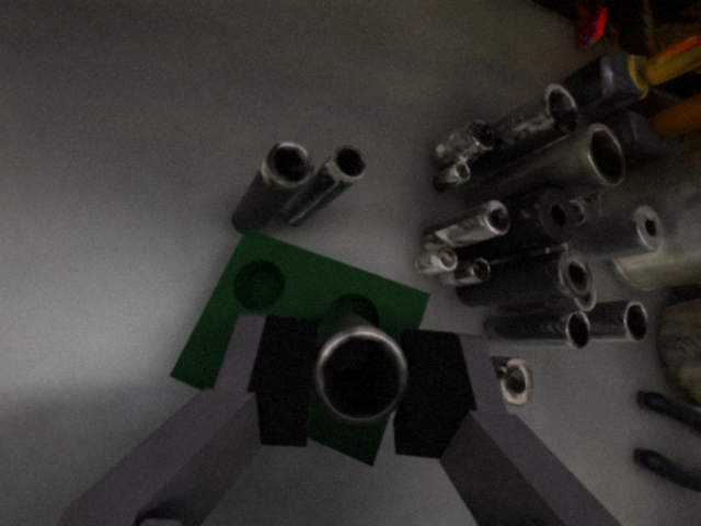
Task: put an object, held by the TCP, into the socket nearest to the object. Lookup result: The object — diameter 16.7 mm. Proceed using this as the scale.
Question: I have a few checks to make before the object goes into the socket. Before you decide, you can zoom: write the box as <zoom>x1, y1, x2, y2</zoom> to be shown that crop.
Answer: <zoom>200, 210, 450, 460</zoom>
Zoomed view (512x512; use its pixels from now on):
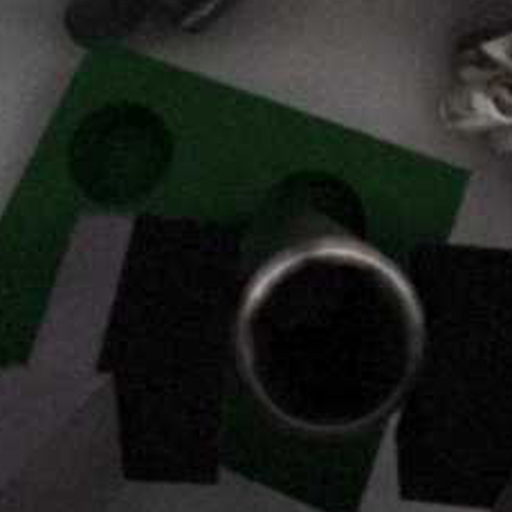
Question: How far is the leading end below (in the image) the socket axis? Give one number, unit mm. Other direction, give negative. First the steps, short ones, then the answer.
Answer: Leading end at [291, 256], socket at [310, 224]
Gap along the axis ≈ 2.6 mm
Pushed straight in, it lands at [293, 258]
Its miss has a component of 33.5 px down in the image
Scale that way ≈ 5.96 px/mm
Offset = 33.5 / 5.96 = 5.6 mm
Answer: 5.6
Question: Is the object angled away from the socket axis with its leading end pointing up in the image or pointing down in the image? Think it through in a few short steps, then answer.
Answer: Leading end at [291, 256]
50 mm back along its center line: [318, 313]
If it were straight, that would be at [257, 182]
The difference has a component of 128.5 px down in the image
At about 9.96 px/mm, that's 128.5 / 9.96 = 12.9 mm
Its tail end leans asin(12.9 / 50) = 15° that way, so its leading end points up in the image
Answer: up
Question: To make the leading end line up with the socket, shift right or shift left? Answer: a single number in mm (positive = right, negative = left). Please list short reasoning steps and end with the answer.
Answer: Leading end at [291, 256], socket at [310, 224]
Gap along the axis ≈ 2.6 mm
Pushed straight in, it lands at [293, 258]
Its miss has a component of 17.6 px left
Scale that way ≈ 5.95 px/mm
Offset = 17.6 / 5.95 = 3.0 mm
Answer: 3.0
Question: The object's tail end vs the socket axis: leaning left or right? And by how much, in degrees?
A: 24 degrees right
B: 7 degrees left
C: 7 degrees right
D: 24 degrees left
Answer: C
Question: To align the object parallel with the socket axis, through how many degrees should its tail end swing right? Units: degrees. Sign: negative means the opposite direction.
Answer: -7
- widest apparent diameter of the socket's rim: 112 px
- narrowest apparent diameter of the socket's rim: 110 px
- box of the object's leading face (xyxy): [240, 204, 342, 308]
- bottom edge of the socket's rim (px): [310, 281]
